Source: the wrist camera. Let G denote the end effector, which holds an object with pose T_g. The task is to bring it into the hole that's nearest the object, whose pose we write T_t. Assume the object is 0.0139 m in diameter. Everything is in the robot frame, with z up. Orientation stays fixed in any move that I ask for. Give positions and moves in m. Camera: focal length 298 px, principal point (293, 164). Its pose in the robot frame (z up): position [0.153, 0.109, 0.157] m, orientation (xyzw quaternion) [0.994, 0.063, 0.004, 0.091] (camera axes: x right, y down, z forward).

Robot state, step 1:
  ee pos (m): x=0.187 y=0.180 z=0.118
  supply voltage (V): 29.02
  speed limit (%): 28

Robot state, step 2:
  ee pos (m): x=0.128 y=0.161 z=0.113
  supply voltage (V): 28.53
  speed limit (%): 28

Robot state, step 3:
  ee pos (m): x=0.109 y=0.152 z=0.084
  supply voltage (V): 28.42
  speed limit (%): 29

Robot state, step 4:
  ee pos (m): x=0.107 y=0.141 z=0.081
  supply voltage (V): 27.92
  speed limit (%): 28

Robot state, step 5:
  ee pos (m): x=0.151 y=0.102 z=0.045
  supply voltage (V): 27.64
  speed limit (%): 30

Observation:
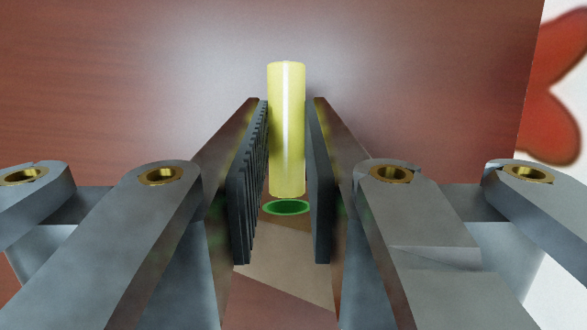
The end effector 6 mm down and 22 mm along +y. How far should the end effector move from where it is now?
x=0.000 y=0.022 z=-0.006
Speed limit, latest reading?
30%
